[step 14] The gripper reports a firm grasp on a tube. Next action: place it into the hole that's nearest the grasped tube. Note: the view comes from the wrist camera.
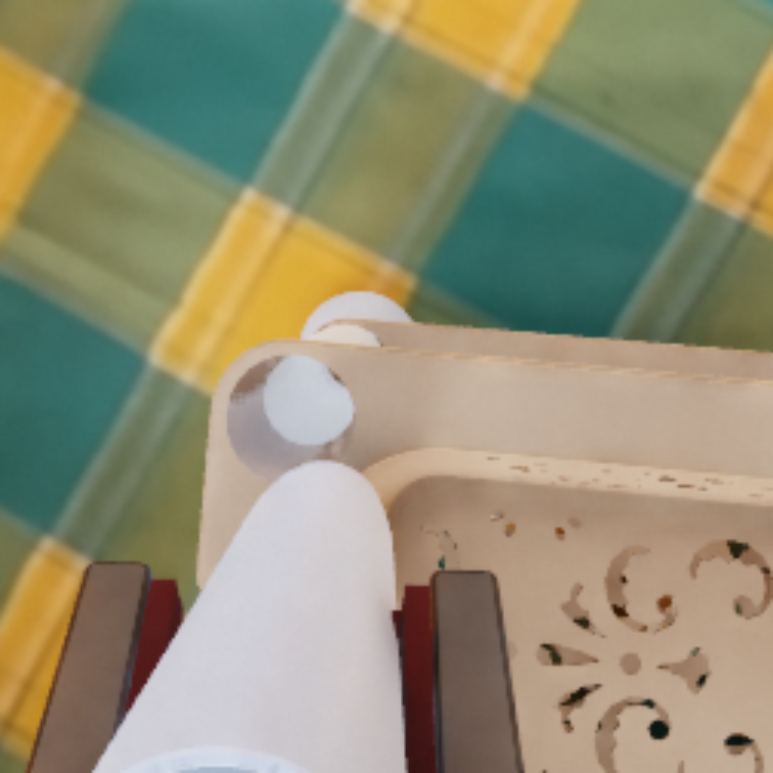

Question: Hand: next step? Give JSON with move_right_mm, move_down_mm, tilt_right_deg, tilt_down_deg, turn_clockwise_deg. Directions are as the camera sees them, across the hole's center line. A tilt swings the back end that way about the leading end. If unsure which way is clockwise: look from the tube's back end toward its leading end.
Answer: {"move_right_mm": -4.4, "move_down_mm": -12.2, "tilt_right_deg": -1, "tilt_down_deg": 0, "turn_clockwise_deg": 0}
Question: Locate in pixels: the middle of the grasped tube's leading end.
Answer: [323, 522]
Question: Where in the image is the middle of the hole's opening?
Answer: [290, 419]
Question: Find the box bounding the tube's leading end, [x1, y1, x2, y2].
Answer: [261, 459, 384, 585]
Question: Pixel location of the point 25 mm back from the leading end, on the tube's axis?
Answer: [314, 560]
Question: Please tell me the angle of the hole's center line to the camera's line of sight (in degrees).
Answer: 7
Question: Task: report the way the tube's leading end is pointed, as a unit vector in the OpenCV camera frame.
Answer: [0.05, 0.08, 1.00]
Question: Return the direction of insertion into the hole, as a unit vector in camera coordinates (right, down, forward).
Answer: [0.08, 0.08, 0.99]
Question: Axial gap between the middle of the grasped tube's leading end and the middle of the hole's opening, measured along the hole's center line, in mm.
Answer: Unclear from nearly end-on: probably 0 to 8 mm. A side view would help.
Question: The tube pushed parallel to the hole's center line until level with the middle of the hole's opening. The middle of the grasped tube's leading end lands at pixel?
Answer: [324, 518]
